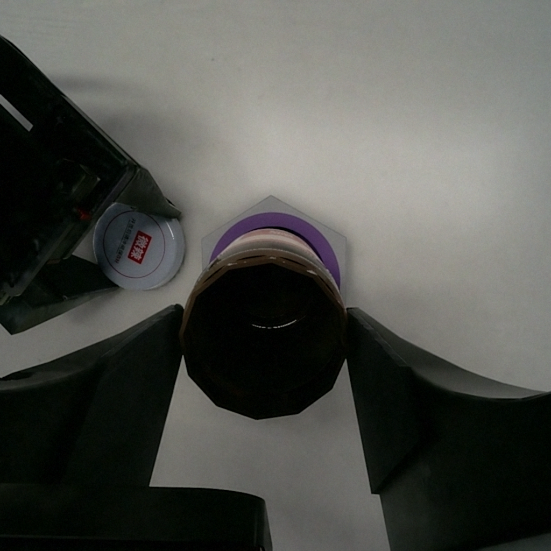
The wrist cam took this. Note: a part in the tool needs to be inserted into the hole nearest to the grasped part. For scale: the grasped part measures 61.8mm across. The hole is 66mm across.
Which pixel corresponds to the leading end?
(268, 282)
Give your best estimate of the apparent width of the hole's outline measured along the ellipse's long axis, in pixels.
109 px
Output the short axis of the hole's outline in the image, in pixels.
105 px
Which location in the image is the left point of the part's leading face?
(218, 283)
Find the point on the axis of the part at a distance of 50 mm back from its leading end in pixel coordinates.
(267, 305)
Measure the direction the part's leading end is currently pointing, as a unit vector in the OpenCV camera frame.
[0.00, -0.19, 0.98]
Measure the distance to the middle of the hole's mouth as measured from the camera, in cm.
23.0 cm
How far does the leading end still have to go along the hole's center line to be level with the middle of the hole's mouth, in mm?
Unclear from nearly end-on: about 0 to 22 mm. A look from the side would settle it.
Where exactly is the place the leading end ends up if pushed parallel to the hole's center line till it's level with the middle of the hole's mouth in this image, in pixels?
(272, 280)
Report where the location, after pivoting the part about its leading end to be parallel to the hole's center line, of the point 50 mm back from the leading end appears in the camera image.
(246, 295)
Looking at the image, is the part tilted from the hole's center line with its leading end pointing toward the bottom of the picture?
No
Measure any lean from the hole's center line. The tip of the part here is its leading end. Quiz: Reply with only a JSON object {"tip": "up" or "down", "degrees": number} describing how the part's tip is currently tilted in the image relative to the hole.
{"tip": "up", "degrees": 5}
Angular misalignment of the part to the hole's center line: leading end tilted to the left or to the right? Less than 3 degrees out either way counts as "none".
Left
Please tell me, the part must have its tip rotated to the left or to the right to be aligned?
To the right.
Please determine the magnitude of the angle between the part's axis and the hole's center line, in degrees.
12 degrees
